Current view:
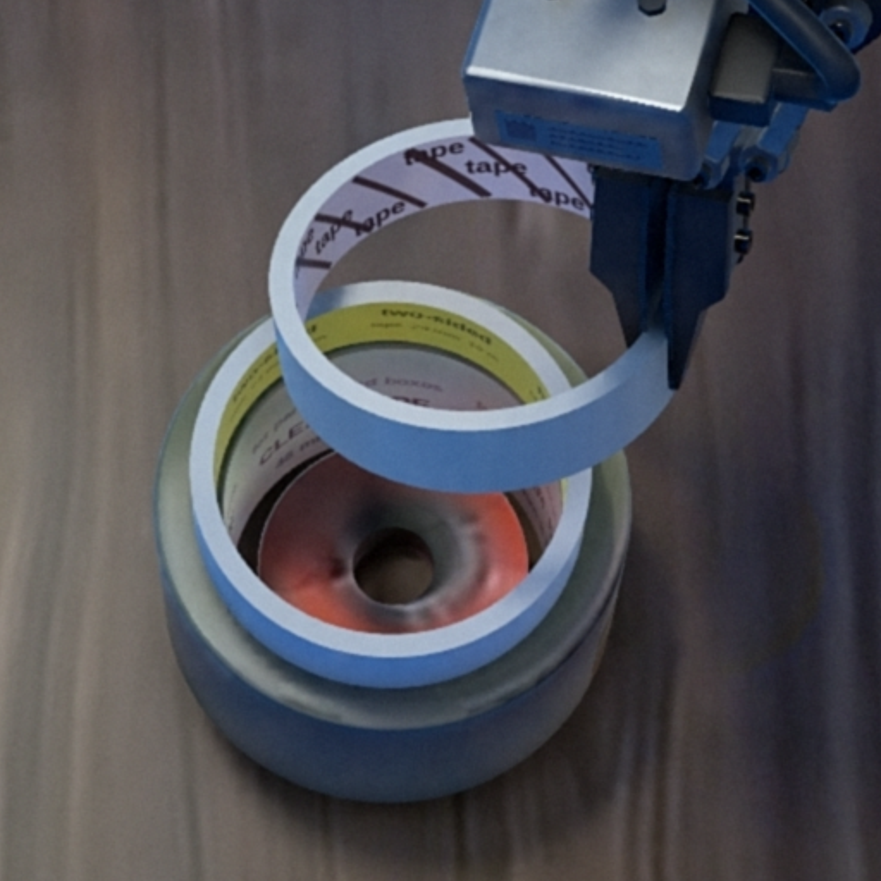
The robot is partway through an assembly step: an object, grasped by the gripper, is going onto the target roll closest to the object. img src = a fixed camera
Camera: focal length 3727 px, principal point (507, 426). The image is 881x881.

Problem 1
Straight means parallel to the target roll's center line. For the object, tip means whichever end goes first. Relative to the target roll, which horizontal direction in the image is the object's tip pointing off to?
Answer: Right

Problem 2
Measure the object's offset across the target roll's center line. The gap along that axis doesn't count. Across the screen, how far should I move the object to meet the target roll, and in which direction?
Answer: 19.6 mm to the left

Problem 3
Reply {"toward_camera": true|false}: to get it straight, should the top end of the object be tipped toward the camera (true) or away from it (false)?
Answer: {"toward_camera": true}

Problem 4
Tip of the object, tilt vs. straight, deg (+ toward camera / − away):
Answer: 18°

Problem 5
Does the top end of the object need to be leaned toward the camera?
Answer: Yes

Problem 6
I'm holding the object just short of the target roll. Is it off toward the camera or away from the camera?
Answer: It's off away from the camera.
